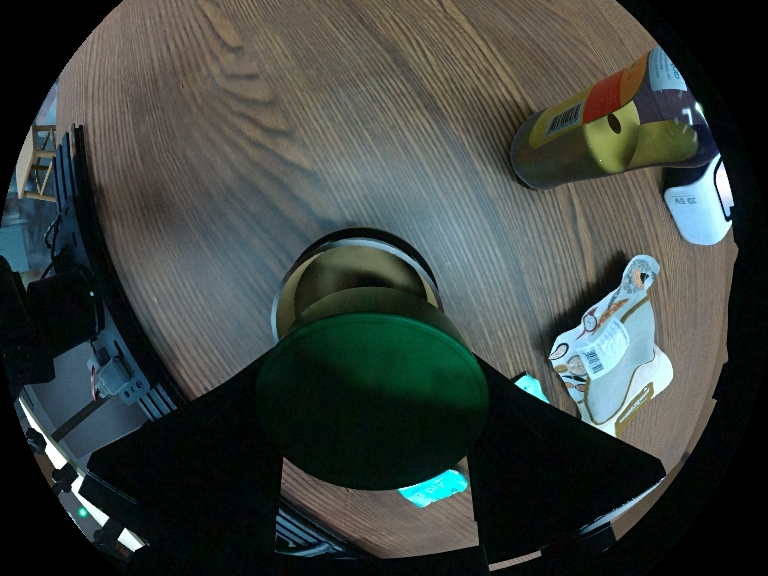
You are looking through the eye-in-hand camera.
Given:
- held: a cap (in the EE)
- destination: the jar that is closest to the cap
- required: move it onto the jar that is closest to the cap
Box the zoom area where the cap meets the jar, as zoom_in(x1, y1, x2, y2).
zoom_in(140, 0, 580, 440)
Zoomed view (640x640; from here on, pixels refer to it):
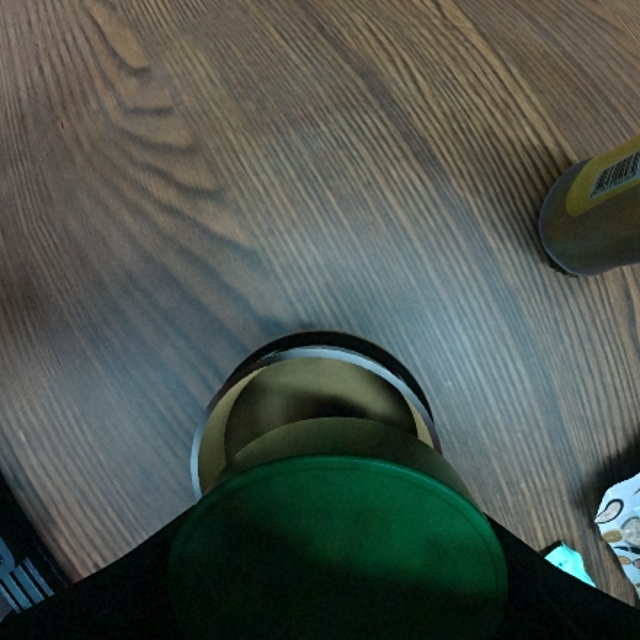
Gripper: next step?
Move the cap 7.0 mm left and 17.7 mm closer to the camera. Then slide it straight on.
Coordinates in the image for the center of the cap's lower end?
[339, 555]
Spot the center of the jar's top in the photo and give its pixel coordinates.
[314, 481]
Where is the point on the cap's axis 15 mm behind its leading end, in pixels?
[337, 595]
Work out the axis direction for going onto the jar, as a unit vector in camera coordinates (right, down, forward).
[-0.03, -0.22, 0.97]
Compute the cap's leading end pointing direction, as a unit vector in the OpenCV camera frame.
[-0.01, -0.23, 0.97]
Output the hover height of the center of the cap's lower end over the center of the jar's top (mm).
2.5
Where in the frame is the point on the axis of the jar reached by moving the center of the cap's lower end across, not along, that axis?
[313, 485]
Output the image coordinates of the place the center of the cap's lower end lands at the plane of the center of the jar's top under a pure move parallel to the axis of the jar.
[339, 550]
